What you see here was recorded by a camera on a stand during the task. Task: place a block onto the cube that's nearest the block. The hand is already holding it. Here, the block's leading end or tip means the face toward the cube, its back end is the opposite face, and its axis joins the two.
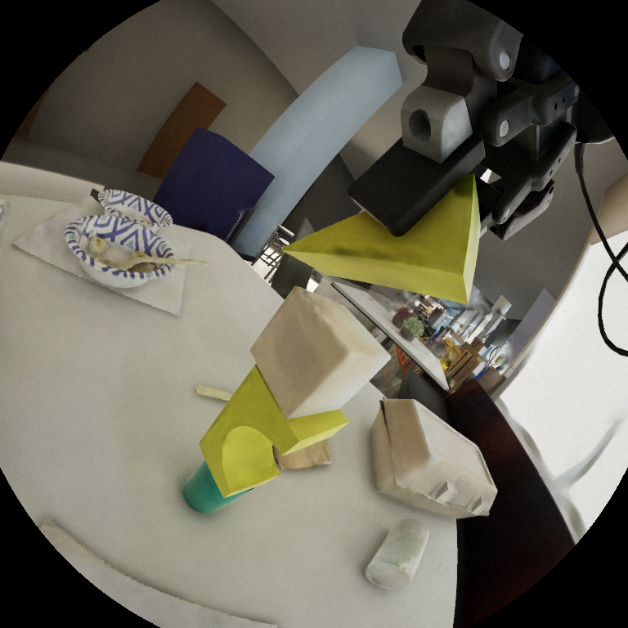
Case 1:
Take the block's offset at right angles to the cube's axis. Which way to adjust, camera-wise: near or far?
Near.

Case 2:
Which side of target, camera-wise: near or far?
Far.

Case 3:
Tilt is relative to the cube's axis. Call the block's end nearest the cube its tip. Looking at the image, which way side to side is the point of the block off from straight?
Right

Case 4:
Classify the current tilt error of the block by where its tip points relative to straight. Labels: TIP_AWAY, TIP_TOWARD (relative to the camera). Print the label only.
TIP_TOWARD
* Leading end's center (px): x=373, y=274
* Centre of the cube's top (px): x=347, y=322
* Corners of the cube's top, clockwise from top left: x=293, y=283, x=344, y=304, x=393, y=357, x=351, y=353
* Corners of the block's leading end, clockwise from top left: x=280, y=250, x=462, y=274, x=467, y=305, x=327, y=275
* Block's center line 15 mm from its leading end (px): x=384, y=233
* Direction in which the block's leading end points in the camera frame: [-0.31, 0.95, 0.00]
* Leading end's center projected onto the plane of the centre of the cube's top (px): x=341, y=312
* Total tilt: 26°
